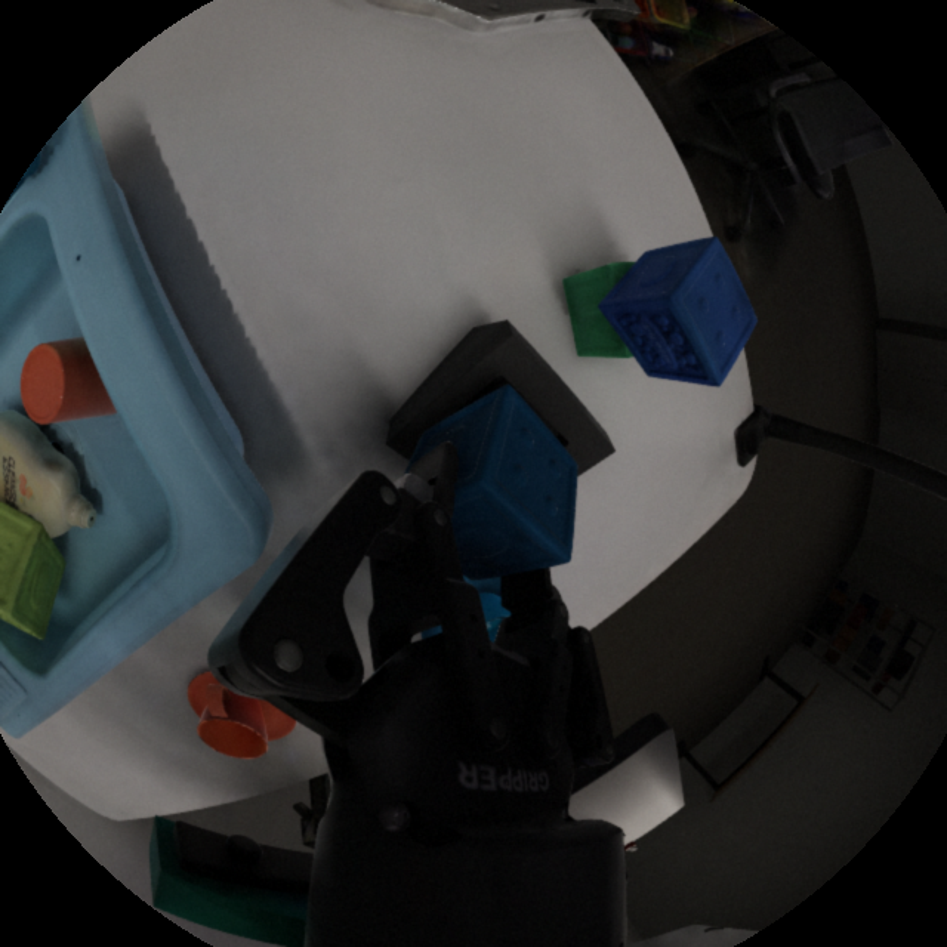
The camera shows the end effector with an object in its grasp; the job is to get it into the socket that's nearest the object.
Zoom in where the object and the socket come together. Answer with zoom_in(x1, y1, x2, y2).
zoom_in(220, 260, 580, 620)
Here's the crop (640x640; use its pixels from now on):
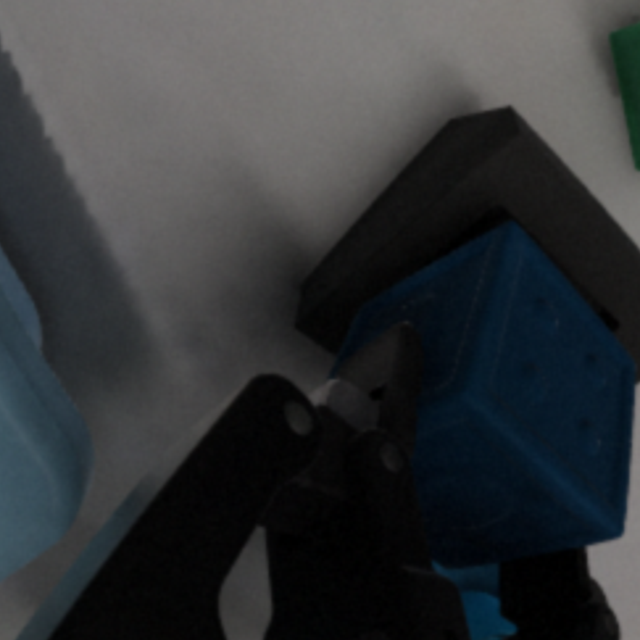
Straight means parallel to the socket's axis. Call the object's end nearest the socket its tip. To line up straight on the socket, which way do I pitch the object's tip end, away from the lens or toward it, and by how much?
Away from the lens, 5°
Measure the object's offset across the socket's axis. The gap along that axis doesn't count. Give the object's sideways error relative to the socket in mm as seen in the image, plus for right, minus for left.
+2 mm
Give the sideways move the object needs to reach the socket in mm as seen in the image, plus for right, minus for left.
-2 mm
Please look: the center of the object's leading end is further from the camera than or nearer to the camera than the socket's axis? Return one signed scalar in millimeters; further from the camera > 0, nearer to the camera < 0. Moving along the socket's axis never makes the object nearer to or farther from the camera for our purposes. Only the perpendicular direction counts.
-7
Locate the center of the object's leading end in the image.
(497, 331)
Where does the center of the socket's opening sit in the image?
(490, 324)
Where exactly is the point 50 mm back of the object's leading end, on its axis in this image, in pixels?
(456, 489)
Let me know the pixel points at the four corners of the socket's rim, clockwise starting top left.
(351, 324), (499, 200), (622, 325), (482, 420)
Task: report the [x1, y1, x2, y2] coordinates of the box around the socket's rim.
[351, 200, 622, 420]
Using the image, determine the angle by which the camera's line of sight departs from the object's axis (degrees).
46°
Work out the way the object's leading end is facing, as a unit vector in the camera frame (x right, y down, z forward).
[0.22, -0.74, 0.63]
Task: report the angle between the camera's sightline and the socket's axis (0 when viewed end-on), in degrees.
38°
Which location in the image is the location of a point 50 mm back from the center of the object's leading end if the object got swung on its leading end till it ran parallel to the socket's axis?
(520, 477)
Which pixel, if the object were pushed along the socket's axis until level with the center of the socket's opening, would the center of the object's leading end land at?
(493, 304)
